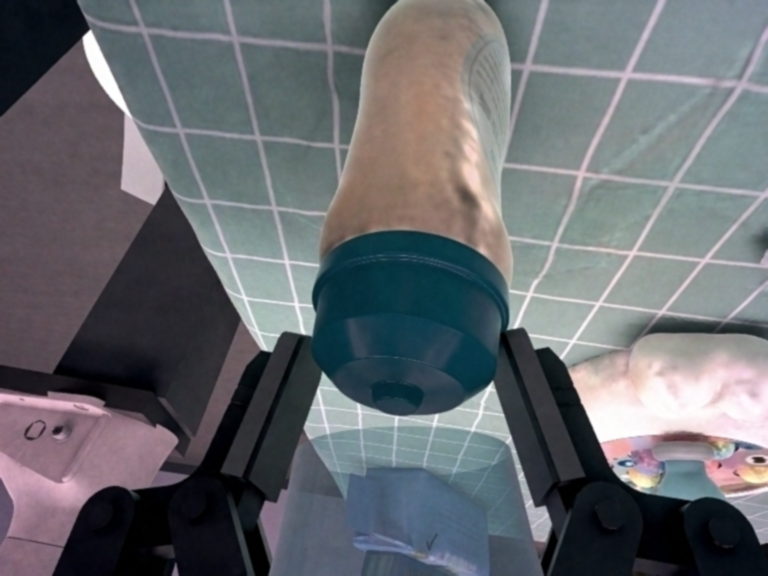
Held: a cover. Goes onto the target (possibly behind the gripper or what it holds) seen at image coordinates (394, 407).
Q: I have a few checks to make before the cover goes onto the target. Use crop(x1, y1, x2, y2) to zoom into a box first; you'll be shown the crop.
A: crop(280, 236, 620, 576)
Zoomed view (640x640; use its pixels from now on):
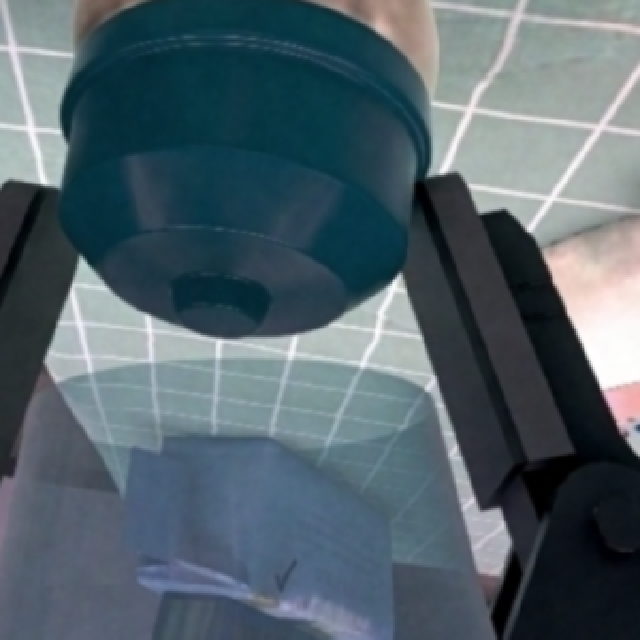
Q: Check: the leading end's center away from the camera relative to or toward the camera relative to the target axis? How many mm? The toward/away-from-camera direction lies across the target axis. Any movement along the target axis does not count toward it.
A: away, 9 mm
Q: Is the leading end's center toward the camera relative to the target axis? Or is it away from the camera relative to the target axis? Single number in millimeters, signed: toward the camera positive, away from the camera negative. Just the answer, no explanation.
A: -9
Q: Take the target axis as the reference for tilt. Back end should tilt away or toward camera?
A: toward
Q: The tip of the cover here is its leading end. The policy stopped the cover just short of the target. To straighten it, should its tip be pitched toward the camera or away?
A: Its tip should be pitched away from the camera.
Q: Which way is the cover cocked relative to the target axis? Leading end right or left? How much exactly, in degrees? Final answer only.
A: left, 9 deg
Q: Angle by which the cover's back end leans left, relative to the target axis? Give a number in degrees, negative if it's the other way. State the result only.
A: -9
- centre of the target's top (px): [215, 323]
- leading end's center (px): [230, 413]
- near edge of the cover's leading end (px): [244, 357]
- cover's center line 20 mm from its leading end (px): [234, 605]
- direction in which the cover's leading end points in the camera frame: [0.00, -0.85, 0.52]
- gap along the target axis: 7 mm
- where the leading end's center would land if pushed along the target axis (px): [238, 356]
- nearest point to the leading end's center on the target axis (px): [206, 384]
